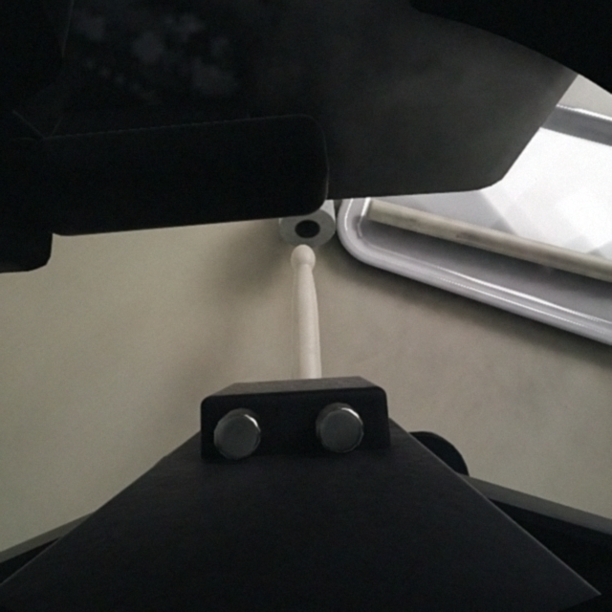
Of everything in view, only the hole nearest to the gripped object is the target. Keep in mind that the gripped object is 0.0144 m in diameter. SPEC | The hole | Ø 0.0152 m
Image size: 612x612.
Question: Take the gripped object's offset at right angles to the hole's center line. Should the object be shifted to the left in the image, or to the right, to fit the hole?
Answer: It should be shifted to the right.

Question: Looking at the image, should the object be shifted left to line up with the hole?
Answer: No

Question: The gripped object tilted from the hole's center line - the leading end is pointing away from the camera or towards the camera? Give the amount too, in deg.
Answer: 0°

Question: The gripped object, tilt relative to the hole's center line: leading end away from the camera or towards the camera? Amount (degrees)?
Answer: 0°

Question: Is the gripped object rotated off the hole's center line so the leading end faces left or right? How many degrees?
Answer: 0°

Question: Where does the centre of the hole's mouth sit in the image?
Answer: (307, 229)

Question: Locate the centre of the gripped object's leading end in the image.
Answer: (302, 247)

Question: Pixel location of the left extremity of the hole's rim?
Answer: (295, 229)

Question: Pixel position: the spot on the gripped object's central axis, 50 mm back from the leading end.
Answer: (305, 319)

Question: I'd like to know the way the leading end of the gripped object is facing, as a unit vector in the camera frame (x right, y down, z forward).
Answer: [-0.03, -0.86, 0.50]

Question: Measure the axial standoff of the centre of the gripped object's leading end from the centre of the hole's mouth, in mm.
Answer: 14.5 mm

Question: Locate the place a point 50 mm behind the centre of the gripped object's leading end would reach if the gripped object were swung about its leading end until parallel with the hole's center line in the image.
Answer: (305, 319)

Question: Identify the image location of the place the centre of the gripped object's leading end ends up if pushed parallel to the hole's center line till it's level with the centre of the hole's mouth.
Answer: (301, 229)

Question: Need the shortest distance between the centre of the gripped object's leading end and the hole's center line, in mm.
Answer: 3.6 mm
